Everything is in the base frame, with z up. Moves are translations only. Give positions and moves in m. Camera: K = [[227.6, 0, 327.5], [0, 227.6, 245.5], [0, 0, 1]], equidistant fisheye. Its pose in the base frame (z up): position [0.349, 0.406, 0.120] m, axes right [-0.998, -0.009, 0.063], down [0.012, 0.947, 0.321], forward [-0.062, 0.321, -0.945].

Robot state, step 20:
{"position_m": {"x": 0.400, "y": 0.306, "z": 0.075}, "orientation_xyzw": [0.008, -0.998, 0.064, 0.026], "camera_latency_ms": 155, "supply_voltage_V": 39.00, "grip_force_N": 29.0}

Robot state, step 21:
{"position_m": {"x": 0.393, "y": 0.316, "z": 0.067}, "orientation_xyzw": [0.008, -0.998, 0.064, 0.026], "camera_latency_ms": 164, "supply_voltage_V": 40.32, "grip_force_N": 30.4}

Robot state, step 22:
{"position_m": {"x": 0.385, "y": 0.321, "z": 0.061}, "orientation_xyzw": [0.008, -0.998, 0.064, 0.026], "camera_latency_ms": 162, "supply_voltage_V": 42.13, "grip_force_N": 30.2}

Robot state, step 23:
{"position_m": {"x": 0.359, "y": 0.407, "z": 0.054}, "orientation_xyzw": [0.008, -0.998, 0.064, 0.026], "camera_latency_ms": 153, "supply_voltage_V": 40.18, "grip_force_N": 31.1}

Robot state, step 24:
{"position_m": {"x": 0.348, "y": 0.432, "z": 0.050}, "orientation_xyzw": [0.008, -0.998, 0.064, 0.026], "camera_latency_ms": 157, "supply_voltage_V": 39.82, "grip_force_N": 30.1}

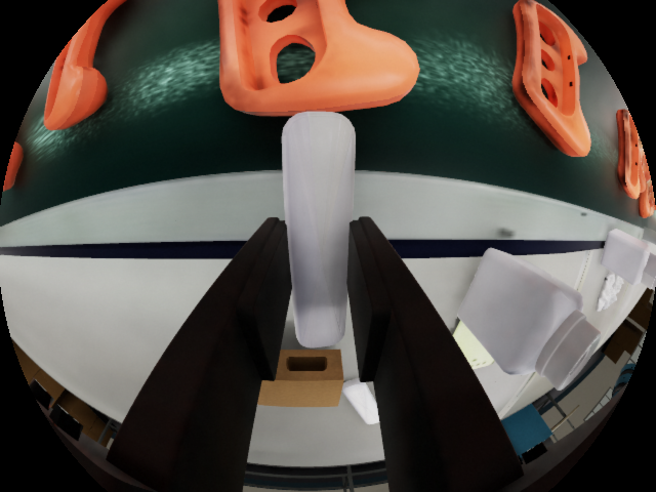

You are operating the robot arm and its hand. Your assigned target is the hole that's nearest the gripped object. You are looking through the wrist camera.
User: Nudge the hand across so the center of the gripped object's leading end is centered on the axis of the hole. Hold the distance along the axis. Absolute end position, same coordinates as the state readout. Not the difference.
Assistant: {"x": 0.356, "y": 0.431, "z": 0.045}

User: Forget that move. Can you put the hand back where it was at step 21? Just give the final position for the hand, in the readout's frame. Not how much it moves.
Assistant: {"x": 0.393, "y": 0.316, "z": 0.067}
